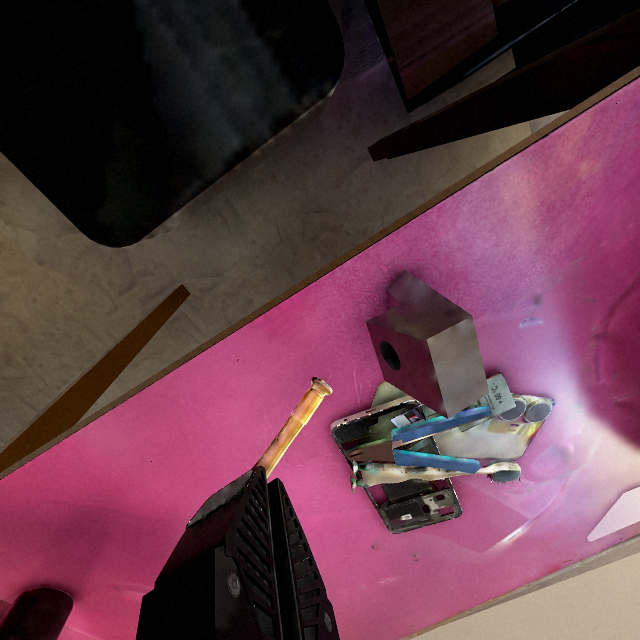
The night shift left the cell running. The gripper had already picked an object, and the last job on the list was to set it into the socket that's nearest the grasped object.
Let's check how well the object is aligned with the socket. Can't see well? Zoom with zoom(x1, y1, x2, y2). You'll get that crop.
zoom(170, 260, 430, 520)
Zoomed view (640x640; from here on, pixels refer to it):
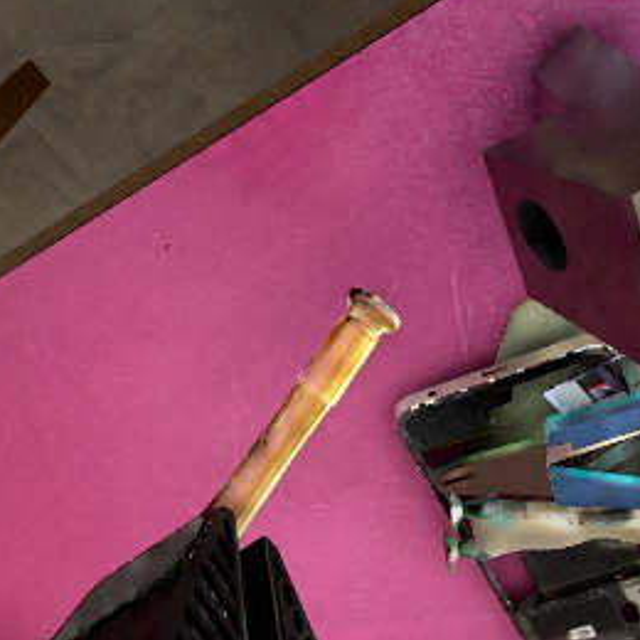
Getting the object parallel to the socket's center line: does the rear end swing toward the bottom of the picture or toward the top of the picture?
Up
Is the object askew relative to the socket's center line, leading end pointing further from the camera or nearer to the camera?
Further
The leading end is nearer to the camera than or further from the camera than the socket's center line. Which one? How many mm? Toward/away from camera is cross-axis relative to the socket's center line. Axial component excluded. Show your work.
Leading end at (377, 303), socket at (541, 235)
Gap along the axis ≈ 36.4 mm
Pushed straight in, it lands at (515, 232)
Its miss has a component of 20.8 px further from the camera
Scale that way ≈ 1.76 px/mm
Offset = 20.8 / 1.76 = 11.8 mm
Answer: Further, 11.8 mm
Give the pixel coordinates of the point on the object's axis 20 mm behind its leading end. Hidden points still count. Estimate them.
(323, 380)
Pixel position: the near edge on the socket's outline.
(557, 227)
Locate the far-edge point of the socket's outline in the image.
(526, 242)
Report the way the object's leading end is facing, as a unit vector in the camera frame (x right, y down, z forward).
[0.56, -0.70, 0.43]
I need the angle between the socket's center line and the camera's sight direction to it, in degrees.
66 degrees
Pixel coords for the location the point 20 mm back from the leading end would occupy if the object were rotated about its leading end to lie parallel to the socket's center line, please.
(294, 346)
